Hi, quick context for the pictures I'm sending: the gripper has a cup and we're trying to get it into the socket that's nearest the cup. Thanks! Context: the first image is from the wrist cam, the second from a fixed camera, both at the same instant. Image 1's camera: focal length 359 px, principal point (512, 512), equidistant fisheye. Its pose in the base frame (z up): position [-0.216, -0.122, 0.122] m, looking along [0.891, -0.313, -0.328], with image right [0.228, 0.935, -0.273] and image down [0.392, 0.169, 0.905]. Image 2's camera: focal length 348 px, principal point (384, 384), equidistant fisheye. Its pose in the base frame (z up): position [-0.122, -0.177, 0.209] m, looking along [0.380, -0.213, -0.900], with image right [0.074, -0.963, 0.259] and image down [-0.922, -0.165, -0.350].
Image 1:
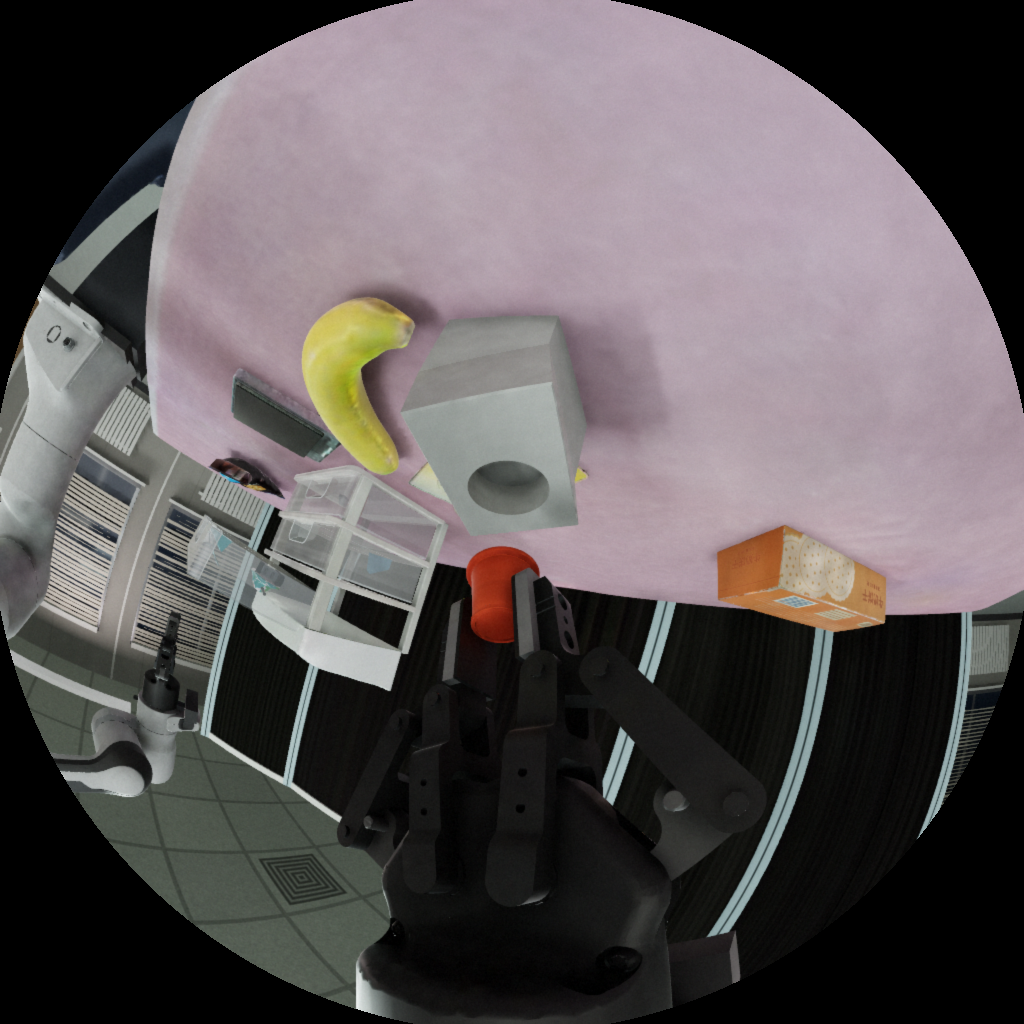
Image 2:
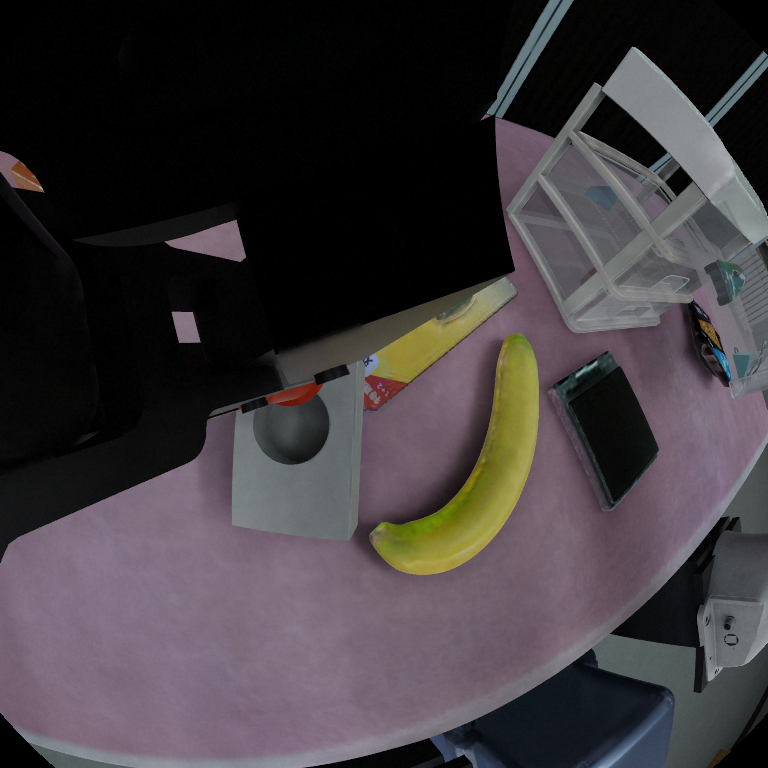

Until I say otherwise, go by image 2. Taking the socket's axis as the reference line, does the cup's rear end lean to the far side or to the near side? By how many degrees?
0°
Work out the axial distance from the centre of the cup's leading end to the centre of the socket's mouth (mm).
27.8 mm
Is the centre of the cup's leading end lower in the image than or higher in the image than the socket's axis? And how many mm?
higher, 21.8 mm
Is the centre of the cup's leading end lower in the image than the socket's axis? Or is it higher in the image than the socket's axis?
higher
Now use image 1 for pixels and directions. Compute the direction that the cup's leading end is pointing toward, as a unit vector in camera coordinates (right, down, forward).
[0.02, -0.56, 0.83]
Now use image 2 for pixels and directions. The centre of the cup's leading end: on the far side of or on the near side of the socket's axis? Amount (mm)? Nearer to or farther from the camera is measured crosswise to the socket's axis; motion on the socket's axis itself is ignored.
0.0 mm
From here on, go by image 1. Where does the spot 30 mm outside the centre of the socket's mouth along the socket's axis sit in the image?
(504, 551)
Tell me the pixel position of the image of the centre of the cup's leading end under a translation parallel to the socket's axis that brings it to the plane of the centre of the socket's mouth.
(506, 520)
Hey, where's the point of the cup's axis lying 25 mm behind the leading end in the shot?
(500, 619)
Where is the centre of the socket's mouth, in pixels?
(508, 490)
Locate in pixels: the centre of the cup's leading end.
(502, 573)
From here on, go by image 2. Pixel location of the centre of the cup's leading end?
(286, 361)
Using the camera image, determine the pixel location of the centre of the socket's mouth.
(289, 423)
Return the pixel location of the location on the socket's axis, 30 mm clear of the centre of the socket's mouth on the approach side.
(262, 420)
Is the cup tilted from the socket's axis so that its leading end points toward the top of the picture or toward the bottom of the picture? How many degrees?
up, 19°
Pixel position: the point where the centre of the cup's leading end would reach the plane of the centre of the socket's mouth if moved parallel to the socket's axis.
(307, 375)
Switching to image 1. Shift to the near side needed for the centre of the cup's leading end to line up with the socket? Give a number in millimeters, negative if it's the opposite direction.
21.8
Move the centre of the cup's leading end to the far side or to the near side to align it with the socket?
near side
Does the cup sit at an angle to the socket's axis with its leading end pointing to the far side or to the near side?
far side
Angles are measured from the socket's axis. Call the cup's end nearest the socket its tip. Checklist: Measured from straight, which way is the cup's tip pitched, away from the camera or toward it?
The tip is pitched 19° away from the camera.
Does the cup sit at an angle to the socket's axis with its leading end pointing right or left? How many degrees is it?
0°
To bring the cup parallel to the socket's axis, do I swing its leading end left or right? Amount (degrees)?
0°
